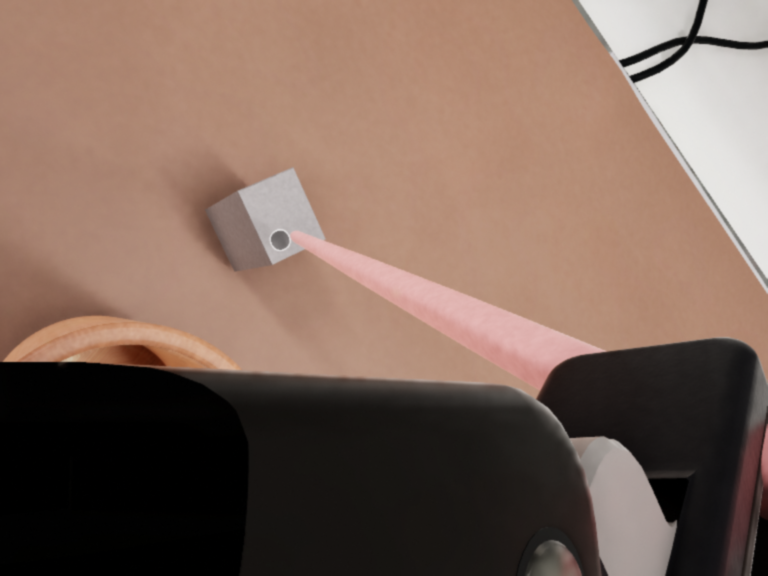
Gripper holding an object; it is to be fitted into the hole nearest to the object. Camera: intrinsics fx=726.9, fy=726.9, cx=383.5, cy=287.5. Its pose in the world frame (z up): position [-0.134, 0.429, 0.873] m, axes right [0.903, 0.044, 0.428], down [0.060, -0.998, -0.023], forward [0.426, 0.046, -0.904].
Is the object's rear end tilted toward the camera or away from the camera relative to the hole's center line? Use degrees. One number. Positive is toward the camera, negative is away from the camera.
9
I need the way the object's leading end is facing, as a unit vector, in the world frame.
[0.10, 0.20, -0.98]
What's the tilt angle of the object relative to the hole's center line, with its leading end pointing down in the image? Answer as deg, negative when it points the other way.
-9
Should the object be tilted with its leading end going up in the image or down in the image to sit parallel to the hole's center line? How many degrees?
Down, 9°
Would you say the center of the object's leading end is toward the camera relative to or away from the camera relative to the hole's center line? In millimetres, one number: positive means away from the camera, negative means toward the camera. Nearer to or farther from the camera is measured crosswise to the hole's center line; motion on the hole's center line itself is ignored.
0.1
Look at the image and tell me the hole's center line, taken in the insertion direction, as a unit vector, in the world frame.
[0.00, 0.00, -1.00]
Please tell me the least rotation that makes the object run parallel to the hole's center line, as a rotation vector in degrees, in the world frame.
[-11, 6, 0]
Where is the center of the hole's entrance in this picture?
(280, 240)
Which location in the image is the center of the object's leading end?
(294, 235)
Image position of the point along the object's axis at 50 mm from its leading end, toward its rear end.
(330, 253)
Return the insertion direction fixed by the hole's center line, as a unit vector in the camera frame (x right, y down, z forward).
[-0.43, 0.02, 0.90]
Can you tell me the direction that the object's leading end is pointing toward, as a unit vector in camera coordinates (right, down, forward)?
[-0.32, -0.17, 0.93]
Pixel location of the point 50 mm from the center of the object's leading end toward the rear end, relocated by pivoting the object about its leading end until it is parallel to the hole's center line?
(348, 220)
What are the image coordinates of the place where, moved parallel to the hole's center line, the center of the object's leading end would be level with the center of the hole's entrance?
(280, 239)
